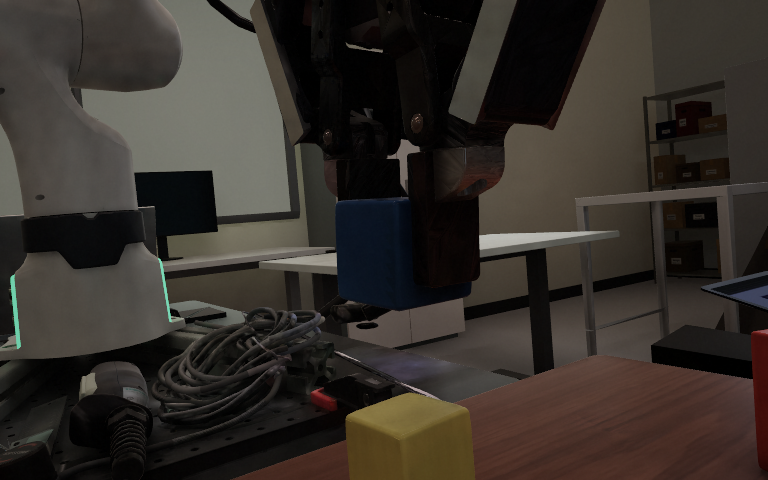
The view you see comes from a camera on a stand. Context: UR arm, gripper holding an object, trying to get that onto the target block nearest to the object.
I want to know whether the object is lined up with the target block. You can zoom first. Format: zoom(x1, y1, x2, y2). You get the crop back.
zoom(150, 140, 490, 480)
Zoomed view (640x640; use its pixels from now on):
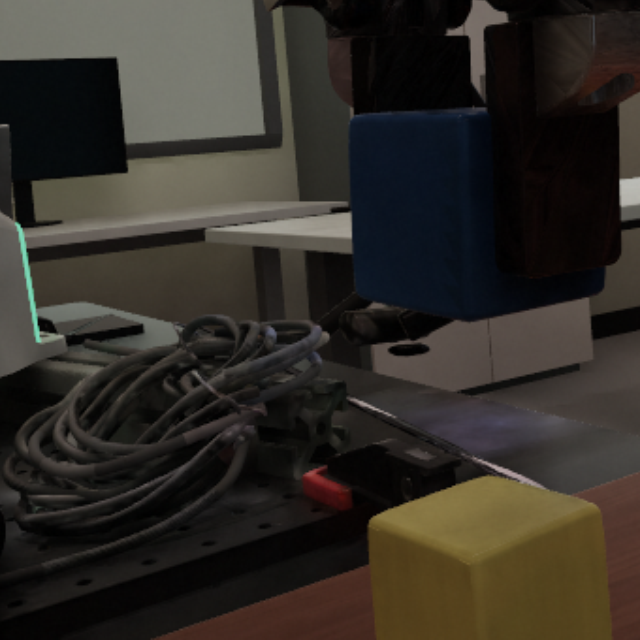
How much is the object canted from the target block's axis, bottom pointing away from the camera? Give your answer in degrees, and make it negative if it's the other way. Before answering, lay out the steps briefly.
If it were straight, the object would be seen about 82° from end-on
It's seen about 79° from end-on
Its upper end leans 82 - 79 = 3° toward the camera, so its bottom points away from the camera
Answer: 3
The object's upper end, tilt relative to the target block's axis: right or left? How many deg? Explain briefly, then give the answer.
Bottom at (479, 297)
30 mm back along its center line: (472, 114)
If it were straight, that would be at (464, 115)
The difference has a component of 8.2 px right
At about 6.15 px/mm, that's 8.2 / 6.15 = 1.3 mm
Its upper end leans asin(1.3 / 30) = 2° that way, so its bottom points left
Answer: right, 2°
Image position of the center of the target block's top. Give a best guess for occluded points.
(482, 508)
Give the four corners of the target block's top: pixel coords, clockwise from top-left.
(361, 514), (488, 470), (606, 502), (474, 556)
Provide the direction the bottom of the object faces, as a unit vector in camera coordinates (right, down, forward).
[0.04, 1.00, 0.09]
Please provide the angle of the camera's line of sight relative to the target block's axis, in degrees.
71°
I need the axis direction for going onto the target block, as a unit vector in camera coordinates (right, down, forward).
[0.08, 1.00, 0.04]
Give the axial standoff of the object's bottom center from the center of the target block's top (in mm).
35.8 mm
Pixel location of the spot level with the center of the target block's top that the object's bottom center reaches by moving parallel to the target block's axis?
(496, 511)
